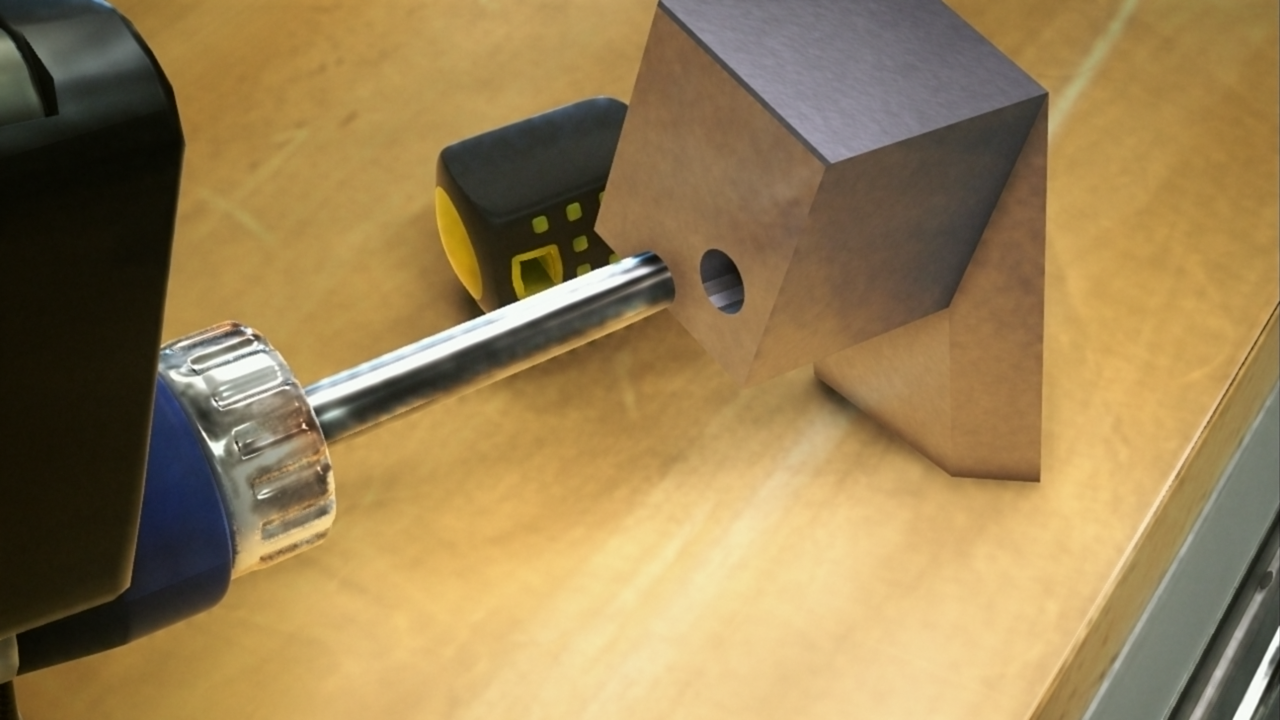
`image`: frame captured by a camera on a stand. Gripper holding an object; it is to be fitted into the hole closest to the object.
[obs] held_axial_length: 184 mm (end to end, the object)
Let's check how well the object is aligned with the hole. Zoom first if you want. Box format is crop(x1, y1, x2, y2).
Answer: crop(490, 80, 860, 450)
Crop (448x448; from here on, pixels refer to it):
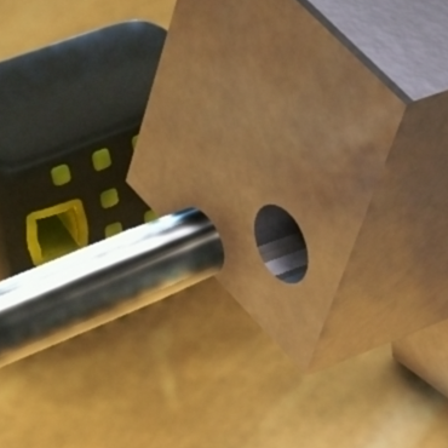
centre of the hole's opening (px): (280, 244)
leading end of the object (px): (202, 240)
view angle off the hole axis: 53°
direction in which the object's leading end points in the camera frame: [0.80, -0.33, 0.50]
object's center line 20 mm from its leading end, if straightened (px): (56, 291)
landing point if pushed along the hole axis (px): (262, 219)
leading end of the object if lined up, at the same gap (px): (220, 265)

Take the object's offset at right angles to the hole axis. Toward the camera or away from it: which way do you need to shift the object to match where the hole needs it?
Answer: Toward

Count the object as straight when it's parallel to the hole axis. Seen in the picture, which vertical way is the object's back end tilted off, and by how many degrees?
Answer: Down, 2°

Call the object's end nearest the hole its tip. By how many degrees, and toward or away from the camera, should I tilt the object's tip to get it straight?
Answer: 4 degrees, away from the camera.

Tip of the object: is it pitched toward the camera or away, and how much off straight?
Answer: Toward, 4°
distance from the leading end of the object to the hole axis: 0.0037 m
